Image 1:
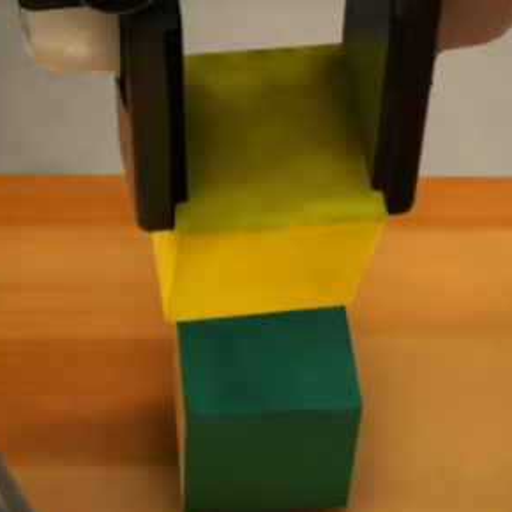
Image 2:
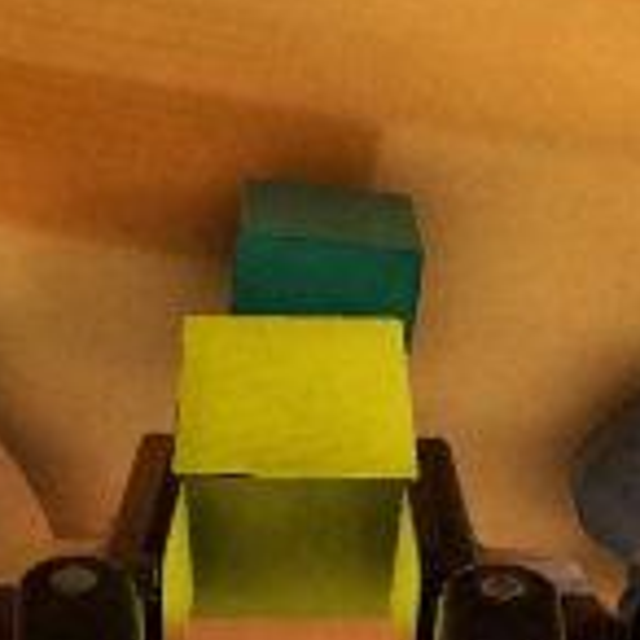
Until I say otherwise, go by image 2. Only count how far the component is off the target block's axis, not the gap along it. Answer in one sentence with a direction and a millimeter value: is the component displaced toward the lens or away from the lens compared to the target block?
It is displaced 2 mm toward the lens.

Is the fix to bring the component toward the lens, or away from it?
Away from the lens, 2 mm.

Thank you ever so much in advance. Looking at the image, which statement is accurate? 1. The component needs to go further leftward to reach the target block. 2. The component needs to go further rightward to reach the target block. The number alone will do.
2

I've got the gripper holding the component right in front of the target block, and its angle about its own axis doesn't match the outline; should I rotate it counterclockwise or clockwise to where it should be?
Rotate it 5.3° clockwise.

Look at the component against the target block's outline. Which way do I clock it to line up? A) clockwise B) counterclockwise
A

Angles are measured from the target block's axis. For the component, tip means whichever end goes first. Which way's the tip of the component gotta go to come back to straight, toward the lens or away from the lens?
Away
